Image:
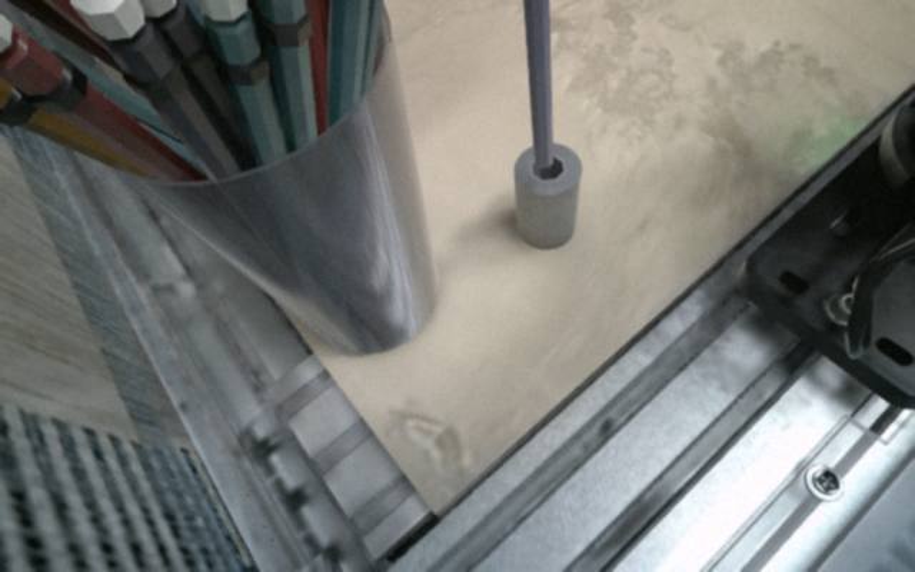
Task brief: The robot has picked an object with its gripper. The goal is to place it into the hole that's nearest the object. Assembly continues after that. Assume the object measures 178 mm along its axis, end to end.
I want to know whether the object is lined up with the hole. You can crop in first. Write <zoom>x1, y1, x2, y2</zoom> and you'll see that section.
<zoom>420, 90, 590, 260</zoom>
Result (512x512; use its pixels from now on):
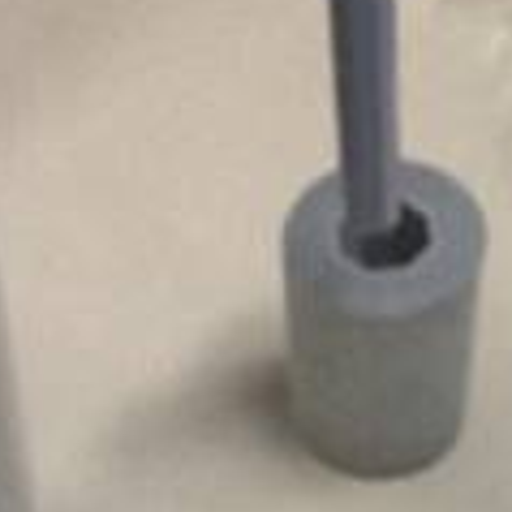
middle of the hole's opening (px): (383, 234)
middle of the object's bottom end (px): (371, 219)
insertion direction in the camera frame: [0.13, 0.47, 0.87]
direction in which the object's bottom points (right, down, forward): [0.17, 0.51, 0.84]
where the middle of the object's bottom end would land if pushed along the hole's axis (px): (369, 301)
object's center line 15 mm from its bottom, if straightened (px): (373, 129)

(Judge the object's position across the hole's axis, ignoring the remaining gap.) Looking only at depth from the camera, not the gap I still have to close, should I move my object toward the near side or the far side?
Toward the far side.

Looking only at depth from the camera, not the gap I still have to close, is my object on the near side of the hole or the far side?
It's on the near side.

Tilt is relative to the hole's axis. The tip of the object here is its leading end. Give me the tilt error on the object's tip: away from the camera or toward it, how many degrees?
Toward the camera, 2.7°

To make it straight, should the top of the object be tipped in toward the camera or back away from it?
It should be tipped 2.7 degrees in toward the camera.
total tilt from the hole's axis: 3.7 degrees
